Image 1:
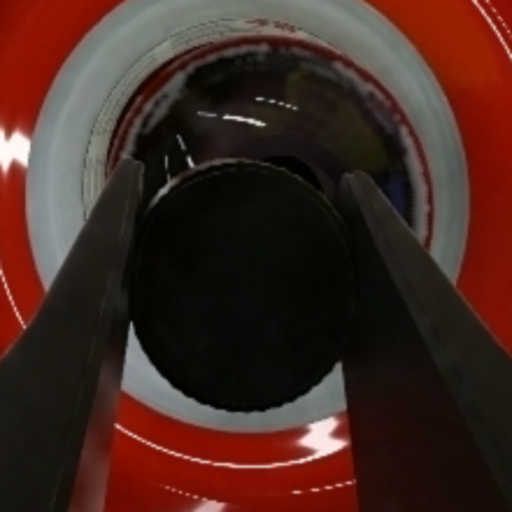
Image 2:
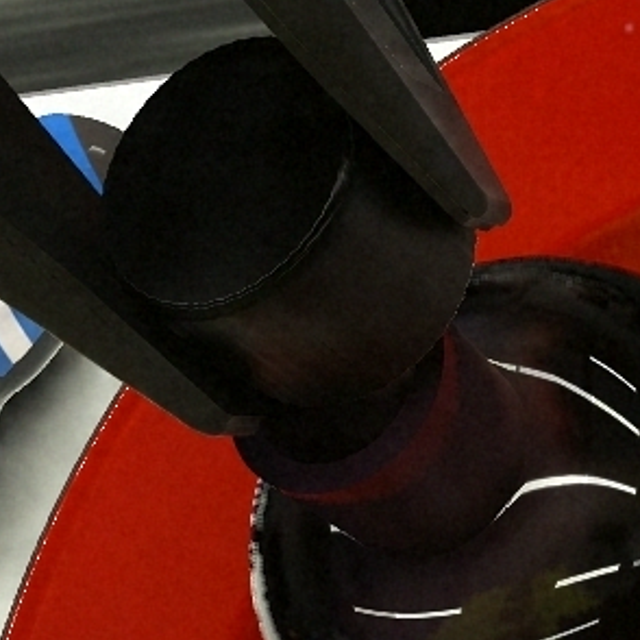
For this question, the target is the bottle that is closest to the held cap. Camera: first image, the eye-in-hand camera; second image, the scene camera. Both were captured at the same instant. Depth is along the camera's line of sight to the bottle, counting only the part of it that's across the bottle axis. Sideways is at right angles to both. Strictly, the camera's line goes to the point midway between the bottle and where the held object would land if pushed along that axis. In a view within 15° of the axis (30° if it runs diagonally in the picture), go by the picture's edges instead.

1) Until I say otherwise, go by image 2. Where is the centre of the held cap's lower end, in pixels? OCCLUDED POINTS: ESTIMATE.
(345, 267)

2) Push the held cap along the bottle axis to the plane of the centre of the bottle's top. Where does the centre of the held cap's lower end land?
(367, 285)

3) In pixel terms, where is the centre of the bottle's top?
(332, 377)

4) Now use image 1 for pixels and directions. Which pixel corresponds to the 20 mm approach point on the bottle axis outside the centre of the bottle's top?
(298, 232)

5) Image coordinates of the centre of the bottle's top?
(284, 217)

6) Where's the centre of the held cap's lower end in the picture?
(232, 262)

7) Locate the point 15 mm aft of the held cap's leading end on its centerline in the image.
(242, 276)

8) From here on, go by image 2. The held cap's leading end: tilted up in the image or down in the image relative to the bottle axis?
Up

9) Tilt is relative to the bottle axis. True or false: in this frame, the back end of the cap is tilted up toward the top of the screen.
False

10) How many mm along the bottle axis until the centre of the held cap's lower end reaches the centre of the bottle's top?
3.9 mm

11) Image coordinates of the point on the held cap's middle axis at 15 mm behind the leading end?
(254, 200)

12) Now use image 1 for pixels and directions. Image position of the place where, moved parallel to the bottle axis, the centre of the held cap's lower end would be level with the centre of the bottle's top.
(232, 258)

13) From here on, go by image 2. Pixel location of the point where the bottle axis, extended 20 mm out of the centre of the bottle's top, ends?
(213, 281)

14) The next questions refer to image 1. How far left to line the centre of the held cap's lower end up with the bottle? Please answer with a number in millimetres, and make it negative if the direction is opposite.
-7.3

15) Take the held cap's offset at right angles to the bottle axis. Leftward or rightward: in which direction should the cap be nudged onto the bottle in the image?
Rightward
